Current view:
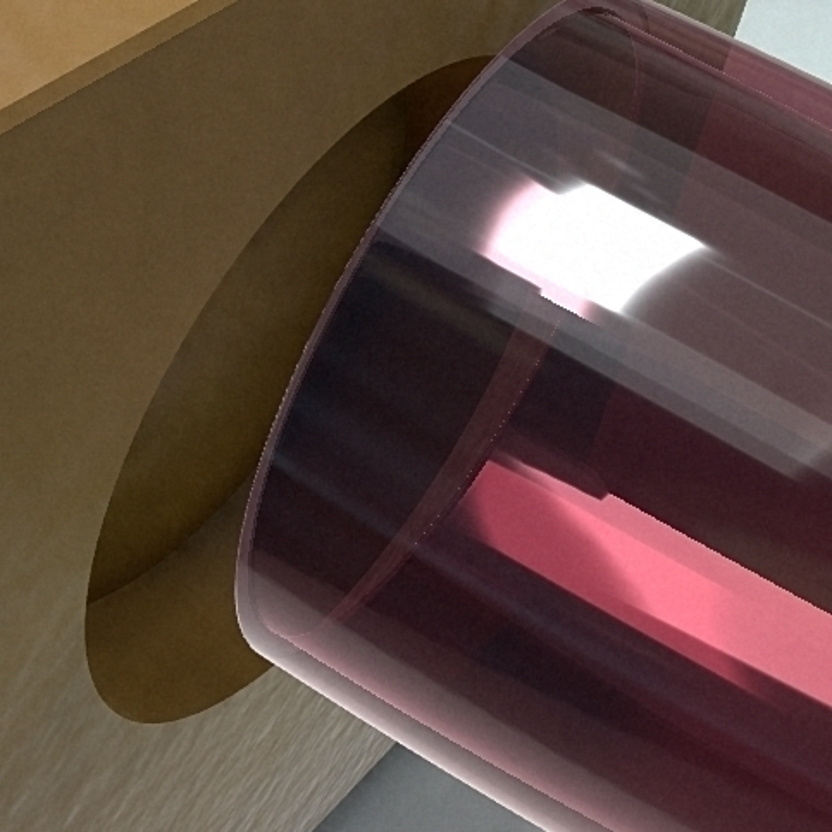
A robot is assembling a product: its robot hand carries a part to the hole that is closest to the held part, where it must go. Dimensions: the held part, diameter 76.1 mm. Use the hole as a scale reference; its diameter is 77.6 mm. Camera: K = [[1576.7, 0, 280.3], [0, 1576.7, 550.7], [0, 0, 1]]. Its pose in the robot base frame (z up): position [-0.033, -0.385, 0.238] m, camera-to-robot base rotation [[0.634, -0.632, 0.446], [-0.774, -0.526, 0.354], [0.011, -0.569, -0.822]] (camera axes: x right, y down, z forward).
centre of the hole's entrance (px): (343, 413)
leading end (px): (453, 344)
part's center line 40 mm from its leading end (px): (802, 535)
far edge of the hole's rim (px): (444, 463)
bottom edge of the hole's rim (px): (155, 723)
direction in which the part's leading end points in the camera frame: [-0.81, -0.50, 0.31]
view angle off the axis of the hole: 68°
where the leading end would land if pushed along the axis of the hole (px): (414, 321)
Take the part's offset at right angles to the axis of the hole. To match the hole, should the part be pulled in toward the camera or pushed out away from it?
Pulled in
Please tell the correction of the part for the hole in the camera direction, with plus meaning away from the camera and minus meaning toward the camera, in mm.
-3.8 mm
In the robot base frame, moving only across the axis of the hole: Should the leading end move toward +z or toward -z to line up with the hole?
-z
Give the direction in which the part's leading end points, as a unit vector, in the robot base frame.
[-0.05, 1.00, 0.02]
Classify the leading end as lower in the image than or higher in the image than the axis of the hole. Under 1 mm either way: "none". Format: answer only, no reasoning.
higher
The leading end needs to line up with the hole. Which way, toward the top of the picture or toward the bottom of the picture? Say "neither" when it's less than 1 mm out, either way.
down
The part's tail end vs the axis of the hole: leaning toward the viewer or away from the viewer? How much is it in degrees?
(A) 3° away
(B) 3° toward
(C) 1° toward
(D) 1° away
A
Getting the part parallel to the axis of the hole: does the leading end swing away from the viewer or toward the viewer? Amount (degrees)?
away, 3°
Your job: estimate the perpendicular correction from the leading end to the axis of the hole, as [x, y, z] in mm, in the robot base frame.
[-11.9, 0.0, -4.2]
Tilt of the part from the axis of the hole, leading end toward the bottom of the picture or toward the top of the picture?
down
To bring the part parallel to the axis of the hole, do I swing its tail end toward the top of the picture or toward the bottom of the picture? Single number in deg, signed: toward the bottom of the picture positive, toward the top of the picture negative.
2
